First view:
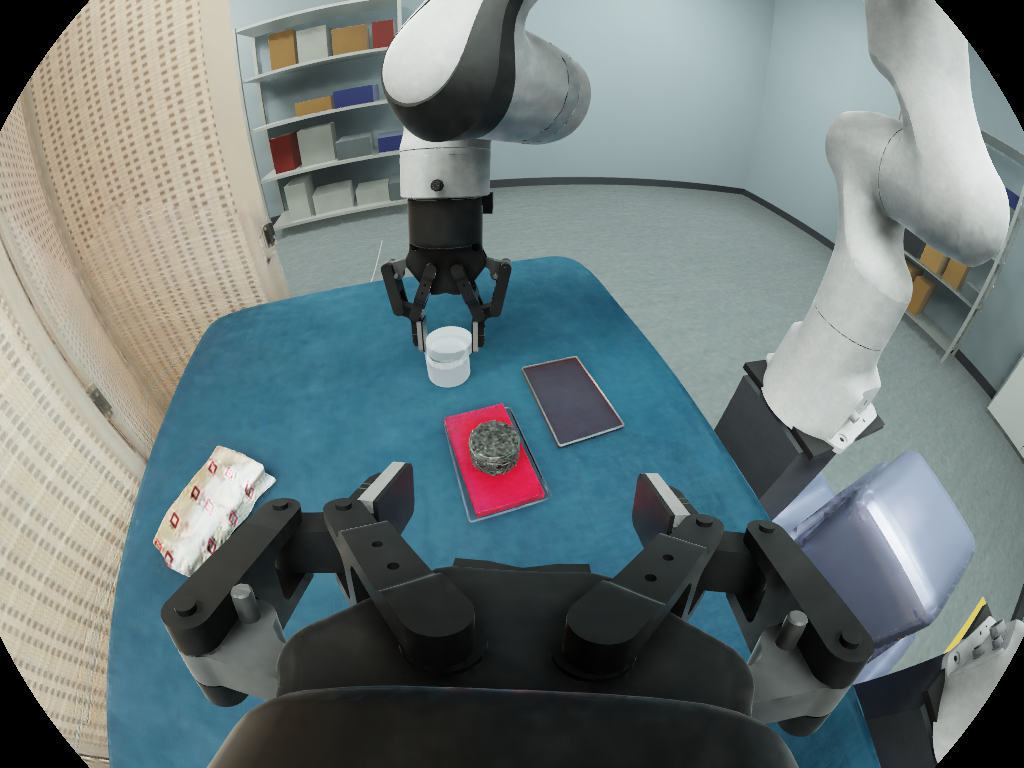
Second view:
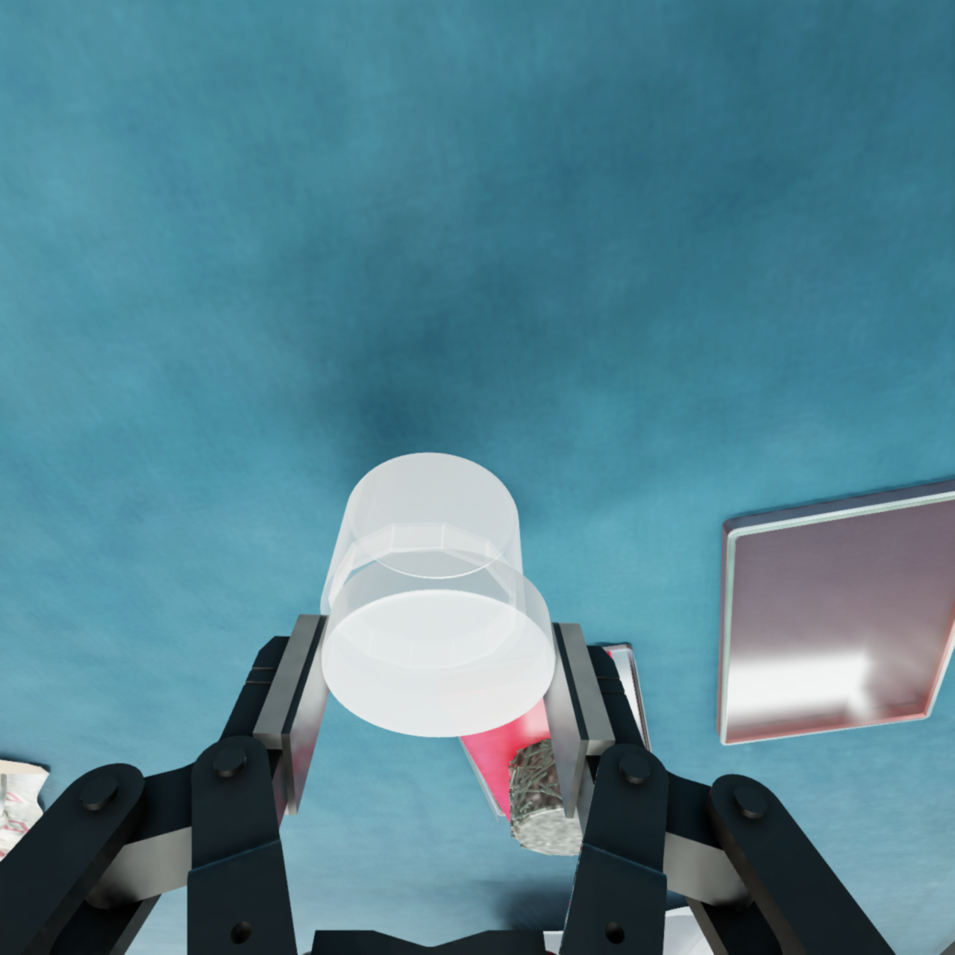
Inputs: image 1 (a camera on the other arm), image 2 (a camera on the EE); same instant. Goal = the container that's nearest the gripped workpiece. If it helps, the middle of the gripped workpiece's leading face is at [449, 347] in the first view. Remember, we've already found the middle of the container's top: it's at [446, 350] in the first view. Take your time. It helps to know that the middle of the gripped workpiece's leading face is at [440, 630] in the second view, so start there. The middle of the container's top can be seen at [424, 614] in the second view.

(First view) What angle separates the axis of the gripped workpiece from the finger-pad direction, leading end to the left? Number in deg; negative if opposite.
0
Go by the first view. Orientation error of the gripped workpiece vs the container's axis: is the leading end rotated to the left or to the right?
left
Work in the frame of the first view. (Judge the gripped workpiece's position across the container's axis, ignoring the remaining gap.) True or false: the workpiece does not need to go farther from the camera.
False
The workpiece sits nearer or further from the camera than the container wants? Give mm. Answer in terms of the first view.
Nearer, 1.1 mm.
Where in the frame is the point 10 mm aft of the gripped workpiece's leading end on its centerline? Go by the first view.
[449, 340]
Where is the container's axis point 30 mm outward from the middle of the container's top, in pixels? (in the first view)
[444, 330]
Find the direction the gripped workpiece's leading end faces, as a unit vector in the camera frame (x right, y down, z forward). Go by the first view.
[-0.03, 0.75, 0.66]
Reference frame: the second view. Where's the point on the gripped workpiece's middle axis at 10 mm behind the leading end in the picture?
[439, 664]
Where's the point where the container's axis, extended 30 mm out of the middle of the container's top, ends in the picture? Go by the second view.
[413, 726]
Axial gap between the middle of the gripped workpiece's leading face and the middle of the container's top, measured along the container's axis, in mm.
4.8 mm
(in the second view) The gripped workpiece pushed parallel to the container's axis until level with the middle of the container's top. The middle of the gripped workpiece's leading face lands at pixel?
[441, 615]
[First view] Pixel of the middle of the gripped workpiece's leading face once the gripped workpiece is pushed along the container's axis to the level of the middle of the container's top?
[450, 350]
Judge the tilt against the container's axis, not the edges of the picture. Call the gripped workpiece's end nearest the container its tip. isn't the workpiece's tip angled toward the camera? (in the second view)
no
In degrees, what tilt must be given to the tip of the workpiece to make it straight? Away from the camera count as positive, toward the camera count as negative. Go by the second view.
-3°
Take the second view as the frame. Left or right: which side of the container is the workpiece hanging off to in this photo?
right
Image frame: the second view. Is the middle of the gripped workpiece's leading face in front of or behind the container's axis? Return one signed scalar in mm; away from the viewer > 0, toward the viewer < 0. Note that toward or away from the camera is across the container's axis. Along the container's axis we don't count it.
0.1
